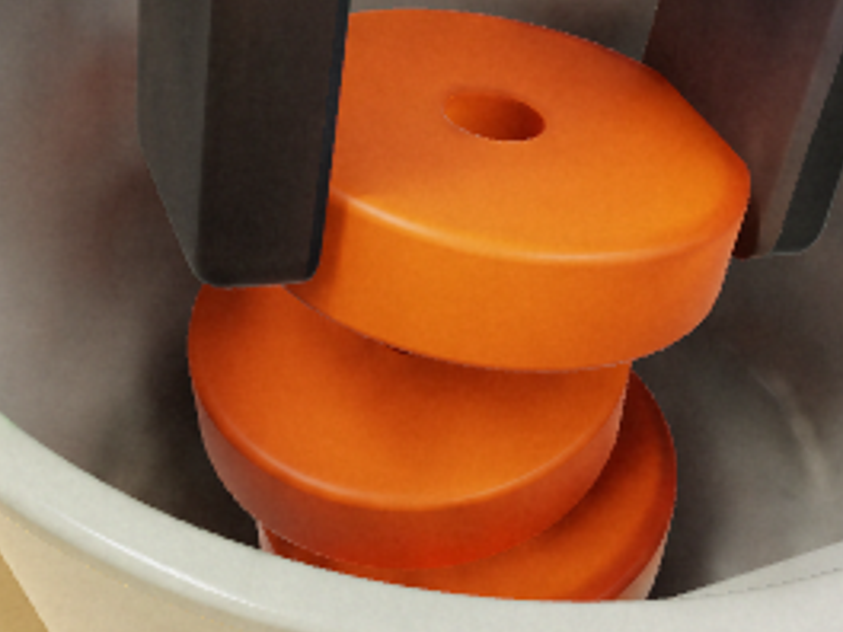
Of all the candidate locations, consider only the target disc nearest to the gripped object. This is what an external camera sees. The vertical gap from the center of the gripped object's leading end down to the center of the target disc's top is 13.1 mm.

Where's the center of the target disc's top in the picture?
(416, 319)

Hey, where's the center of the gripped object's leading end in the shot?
(486, 230)

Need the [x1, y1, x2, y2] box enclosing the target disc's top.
[185, 168, 633, 503]

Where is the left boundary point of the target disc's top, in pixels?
(185, 312)

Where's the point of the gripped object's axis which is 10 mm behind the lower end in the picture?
(510, 114)

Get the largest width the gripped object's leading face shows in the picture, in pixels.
494

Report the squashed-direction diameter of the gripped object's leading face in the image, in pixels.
251

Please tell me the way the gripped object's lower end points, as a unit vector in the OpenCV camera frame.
[-0.26, 0.81, 0.53]

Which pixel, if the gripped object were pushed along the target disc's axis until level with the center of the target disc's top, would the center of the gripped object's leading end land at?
(479, 339)

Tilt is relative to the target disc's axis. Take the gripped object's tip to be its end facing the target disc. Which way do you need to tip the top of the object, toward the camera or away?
toward

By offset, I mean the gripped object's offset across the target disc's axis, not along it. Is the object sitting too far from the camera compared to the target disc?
No

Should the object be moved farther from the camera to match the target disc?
Yes

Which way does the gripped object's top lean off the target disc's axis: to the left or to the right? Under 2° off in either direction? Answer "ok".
right
